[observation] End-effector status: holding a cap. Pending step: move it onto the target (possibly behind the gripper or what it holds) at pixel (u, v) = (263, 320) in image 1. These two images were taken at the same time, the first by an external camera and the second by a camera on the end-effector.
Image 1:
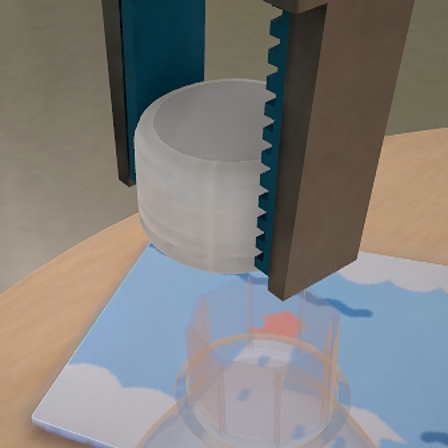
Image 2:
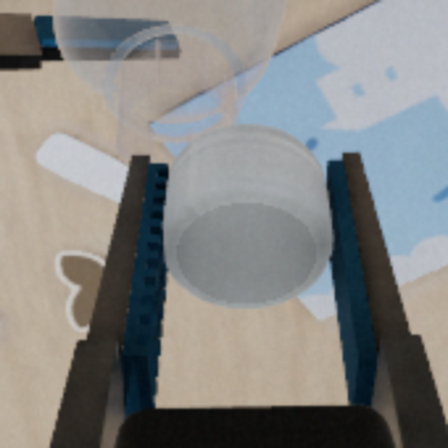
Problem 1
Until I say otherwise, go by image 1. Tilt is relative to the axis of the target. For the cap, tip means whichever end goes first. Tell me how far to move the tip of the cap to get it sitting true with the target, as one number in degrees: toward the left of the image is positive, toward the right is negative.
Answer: -2°
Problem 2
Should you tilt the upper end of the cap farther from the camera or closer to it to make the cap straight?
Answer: farther
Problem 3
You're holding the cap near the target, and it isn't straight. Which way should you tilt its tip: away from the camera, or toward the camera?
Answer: toward
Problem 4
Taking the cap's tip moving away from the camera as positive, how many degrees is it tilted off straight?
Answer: 5°
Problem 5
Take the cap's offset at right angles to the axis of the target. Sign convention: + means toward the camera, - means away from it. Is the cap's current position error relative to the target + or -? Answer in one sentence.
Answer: The error is -.
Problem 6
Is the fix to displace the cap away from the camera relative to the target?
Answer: No
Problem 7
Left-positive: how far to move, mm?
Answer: -5.8 mm
